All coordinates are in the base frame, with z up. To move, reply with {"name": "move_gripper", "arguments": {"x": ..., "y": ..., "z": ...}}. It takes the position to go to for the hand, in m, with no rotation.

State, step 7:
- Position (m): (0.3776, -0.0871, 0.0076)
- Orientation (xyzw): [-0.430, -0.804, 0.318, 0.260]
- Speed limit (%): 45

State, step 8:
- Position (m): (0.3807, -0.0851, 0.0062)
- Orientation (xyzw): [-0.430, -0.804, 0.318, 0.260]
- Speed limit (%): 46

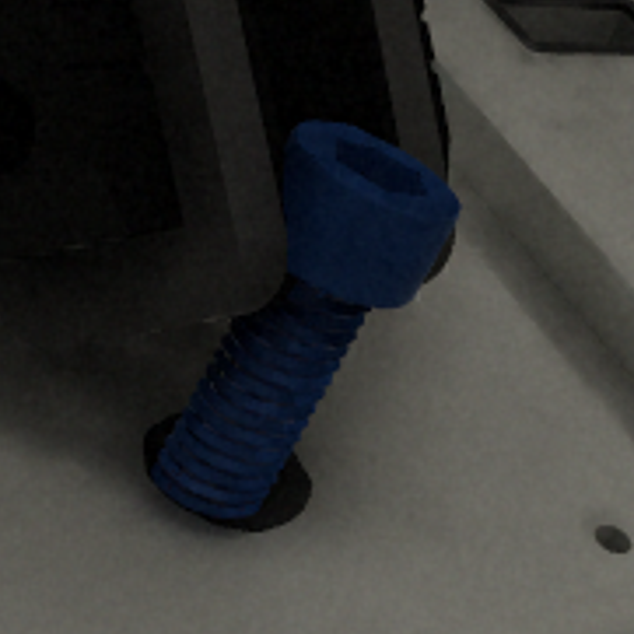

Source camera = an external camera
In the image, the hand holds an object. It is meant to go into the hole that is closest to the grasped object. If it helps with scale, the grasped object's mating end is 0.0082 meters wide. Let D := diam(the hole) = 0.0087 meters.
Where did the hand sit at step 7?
(0.3776, -0.0871, 0.0076)
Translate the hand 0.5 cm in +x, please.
{"name": "move_gripper", "arguments": {"x": 0.3857, "y": -0.0851, "z": 0.0062}}
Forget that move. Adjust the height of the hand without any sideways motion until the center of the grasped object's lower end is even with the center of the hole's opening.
{"name": "move_gripper", "arguments": {"x": 0.3807, "y": -0.0851, "z": 0.0050}}
